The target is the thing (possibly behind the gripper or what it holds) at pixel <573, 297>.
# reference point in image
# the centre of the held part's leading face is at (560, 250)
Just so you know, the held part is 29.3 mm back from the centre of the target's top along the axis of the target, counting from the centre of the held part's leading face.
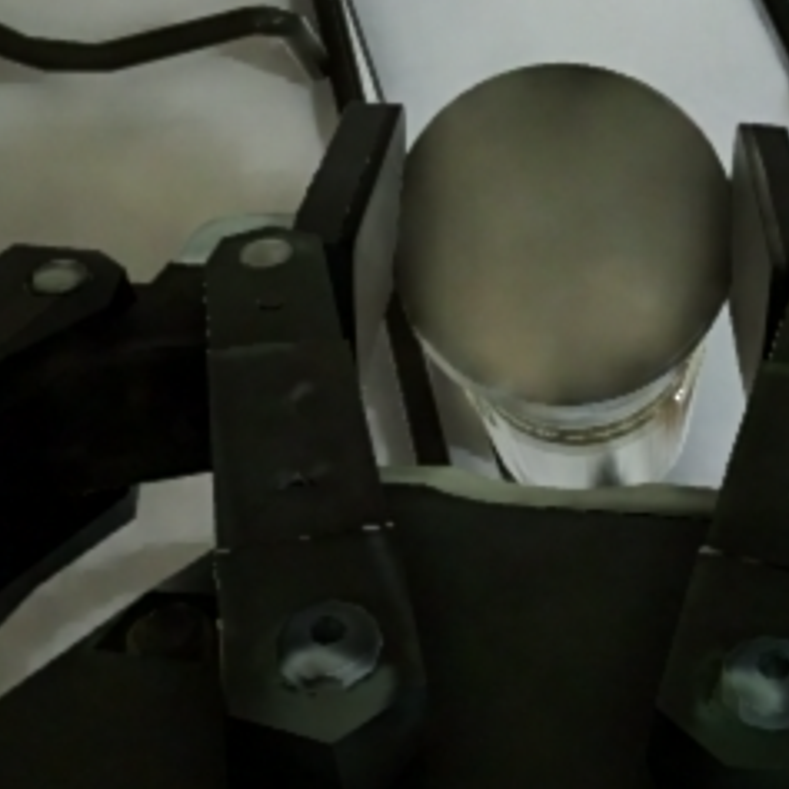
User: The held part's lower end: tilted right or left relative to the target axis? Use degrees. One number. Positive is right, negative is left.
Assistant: -4
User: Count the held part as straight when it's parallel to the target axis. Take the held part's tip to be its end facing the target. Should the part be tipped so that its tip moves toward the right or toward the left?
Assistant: Its tip should move toward the right.
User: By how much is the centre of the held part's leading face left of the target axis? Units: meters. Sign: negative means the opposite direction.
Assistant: 0.0008
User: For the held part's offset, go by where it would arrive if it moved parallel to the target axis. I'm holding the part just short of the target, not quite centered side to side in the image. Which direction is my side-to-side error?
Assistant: Leftward.
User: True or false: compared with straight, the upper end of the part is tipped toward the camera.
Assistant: True
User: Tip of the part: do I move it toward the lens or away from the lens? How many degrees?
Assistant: Toward the lens, 4°
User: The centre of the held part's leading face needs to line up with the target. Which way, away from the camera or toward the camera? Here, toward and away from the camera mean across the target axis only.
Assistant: away
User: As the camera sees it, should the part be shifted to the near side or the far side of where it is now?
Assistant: the far side
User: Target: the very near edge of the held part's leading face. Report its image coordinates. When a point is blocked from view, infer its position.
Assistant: (585, 417)
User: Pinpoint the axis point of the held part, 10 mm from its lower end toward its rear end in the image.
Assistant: (562, 232)
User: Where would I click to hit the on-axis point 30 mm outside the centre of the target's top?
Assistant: (564, 238)
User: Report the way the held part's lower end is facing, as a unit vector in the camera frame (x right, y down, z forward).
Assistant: [-0.04, 0.35, 0.93]
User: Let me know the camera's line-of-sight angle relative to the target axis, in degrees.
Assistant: 15 deg
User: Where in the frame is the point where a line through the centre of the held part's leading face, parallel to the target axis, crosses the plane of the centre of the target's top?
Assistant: (569, 307)
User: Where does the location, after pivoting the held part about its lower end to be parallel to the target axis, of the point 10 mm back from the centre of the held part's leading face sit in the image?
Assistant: (556, 227)
